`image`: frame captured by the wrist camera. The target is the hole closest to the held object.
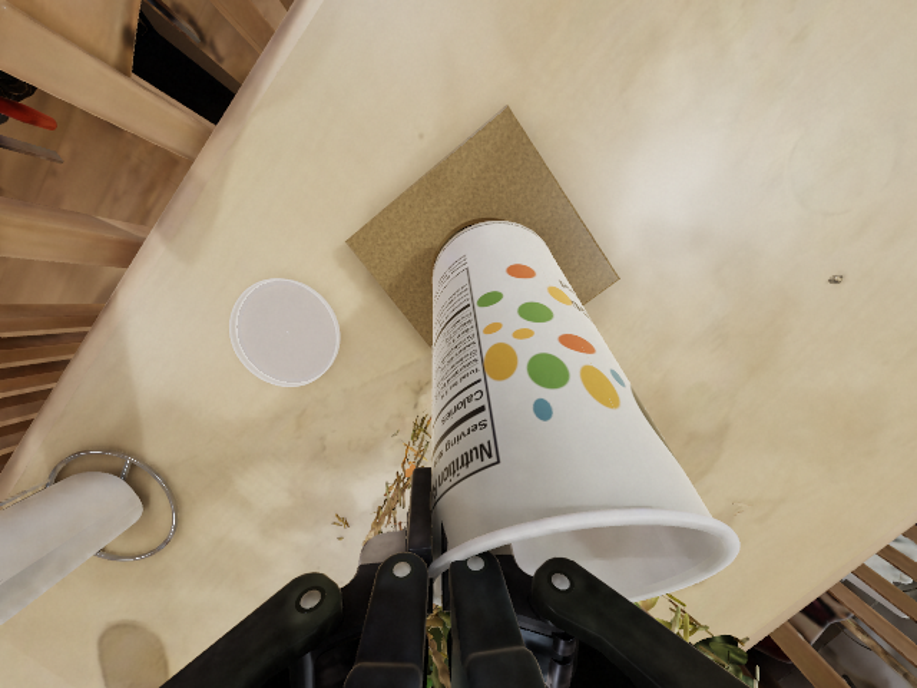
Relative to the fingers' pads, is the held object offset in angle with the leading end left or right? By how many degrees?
0°
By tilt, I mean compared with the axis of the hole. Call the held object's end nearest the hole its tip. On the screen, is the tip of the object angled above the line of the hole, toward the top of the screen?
Yes
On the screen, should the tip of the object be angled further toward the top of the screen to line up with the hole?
No
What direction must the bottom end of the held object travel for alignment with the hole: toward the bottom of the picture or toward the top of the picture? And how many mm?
Up, 1.1 mm
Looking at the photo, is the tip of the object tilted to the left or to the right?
To the left.
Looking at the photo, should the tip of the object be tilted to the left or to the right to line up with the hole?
To the right.
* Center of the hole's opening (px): x=487, y=279
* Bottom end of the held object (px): x=493, y=281
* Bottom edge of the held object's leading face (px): x=487, y=329
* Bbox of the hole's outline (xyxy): [430, 217, 545, 335]
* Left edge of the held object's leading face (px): x=431, y=283
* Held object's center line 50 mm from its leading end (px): x=504, y=326
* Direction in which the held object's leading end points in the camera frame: [-0.05, -0.65, 0.76]
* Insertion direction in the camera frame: [0.00, -0.21, 0.98]
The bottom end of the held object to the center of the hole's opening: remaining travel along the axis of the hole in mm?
Can't tell exactly from nearly end-on: about 22 to 49 mm. A side view would settle it.
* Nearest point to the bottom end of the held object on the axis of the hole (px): x=491, y=280
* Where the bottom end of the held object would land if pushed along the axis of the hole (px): x=489, y=280
